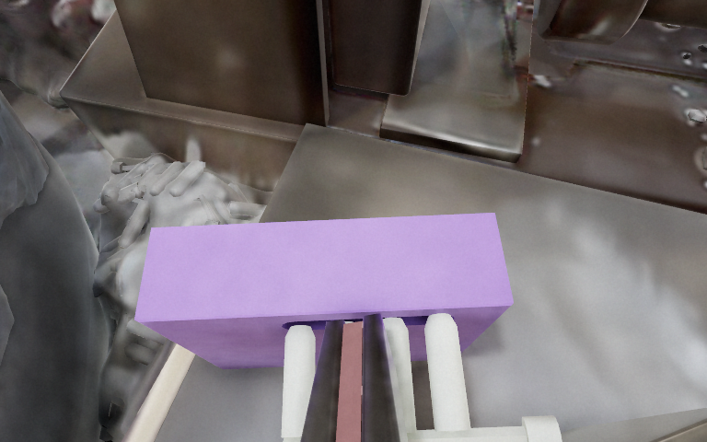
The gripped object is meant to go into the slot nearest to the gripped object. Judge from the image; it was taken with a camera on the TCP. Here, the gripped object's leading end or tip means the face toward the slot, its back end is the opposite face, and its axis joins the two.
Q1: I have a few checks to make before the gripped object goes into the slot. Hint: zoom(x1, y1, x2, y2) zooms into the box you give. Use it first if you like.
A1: zoom(220, 122, 540, 442)
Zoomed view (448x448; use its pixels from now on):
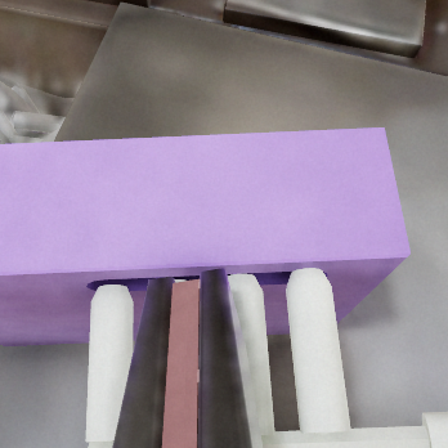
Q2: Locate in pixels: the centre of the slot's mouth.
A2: (207, 281)
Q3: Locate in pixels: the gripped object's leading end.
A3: (207, 280)
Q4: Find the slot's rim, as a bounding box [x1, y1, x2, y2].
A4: [86, 270, 327, 291]
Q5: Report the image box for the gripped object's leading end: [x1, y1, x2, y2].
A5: [89, 265, 326, 293]
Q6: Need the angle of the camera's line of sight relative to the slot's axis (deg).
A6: 76
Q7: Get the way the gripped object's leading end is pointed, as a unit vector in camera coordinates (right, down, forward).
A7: [-0.03, -0.89, 0.45]
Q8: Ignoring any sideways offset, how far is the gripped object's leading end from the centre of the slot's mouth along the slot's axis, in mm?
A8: 1 mm
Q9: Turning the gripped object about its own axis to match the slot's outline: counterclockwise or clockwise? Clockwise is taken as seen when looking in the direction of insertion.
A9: clockwise
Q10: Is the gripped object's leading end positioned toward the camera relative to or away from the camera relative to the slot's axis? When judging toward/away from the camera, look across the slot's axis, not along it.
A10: toward
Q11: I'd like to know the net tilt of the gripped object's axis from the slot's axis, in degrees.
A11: 1
